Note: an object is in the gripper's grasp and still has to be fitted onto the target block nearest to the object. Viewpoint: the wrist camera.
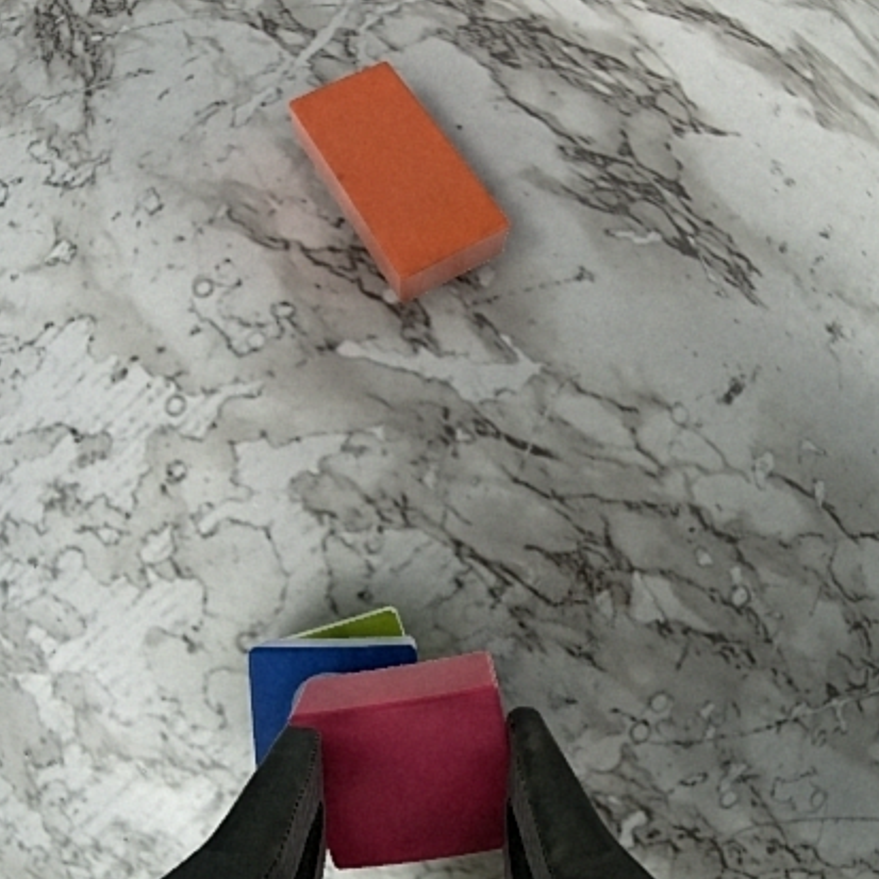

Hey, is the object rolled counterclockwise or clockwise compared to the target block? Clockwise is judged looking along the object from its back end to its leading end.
Counterclockwise
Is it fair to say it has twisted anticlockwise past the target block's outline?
Yes
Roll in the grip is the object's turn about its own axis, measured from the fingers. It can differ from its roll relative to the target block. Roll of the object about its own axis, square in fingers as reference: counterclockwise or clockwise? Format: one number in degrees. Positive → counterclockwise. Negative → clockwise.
10
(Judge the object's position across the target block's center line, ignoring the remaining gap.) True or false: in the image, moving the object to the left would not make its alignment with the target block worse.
True
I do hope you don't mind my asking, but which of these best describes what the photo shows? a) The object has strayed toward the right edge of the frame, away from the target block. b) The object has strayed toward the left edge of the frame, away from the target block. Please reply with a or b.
a
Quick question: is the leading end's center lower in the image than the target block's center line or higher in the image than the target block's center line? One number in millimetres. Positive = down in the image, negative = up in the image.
1.0
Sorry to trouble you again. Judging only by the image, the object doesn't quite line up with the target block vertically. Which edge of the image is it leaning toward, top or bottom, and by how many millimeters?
Bottom, 1.0 mm
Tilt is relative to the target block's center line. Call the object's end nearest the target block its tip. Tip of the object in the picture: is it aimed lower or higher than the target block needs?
higher
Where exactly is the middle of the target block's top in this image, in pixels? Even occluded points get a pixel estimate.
(335, 727)
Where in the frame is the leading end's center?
(413, 742)
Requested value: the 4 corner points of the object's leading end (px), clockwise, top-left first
(305, 677), (489, 648), (516, 795), (345, 820)
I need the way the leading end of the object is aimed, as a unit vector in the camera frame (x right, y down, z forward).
[0.01, 0.02, 1.00]
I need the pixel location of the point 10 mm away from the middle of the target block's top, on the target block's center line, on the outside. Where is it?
(329, 742)
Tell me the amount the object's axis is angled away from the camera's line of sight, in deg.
29 deg
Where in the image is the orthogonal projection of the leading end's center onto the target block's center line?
(332, 735)
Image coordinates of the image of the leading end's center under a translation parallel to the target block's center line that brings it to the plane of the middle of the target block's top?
(413, 734)
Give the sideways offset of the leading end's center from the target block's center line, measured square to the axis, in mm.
13.6 mm
